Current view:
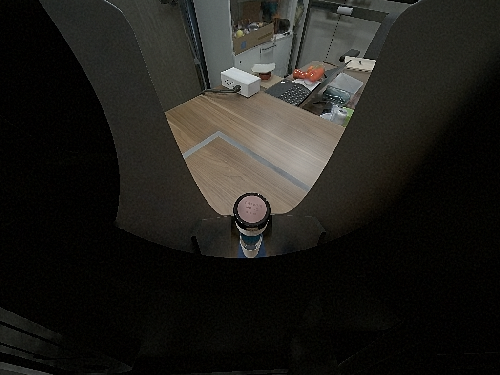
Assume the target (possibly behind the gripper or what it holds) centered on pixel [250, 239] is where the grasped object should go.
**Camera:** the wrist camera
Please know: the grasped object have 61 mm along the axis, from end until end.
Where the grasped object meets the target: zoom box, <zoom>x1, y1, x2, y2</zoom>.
<zoom>190, 180, 290, 280</zoom>
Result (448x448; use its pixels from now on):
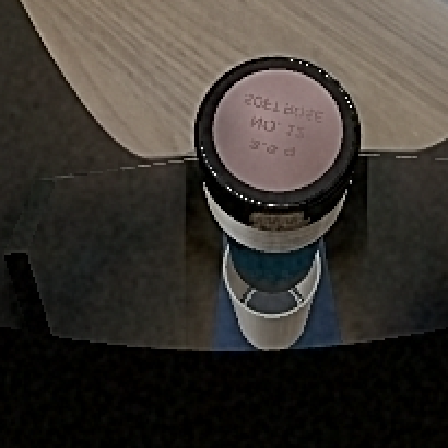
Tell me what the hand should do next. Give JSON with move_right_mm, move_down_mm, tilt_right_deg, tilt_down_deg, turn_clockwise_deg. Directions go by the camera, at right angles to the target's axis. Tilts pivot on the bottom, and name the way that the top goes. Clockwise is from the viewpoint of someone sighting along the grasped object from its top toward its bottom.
{"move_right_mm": -0.2, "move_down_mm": 1.6, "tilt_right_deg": -1, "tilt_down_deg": -2, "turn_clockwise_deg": 0}
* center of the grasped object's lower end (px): (272, 249)
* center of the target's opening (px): (271, 265)
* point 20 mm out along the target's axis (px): (271, 237)
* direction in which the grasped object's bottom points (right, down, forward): [0.00, 0.50, 0.87]
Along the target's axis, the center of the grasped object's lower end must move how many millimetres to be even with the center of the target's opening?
Can't tell exactly from nearly end-on: probably 0 to 9 mm. A side view would help.
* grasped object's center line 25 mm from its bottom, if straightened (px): (272, 209)
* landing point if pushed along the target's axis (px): (272, 256)
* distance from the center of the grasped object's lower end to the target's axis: 1.6 mm
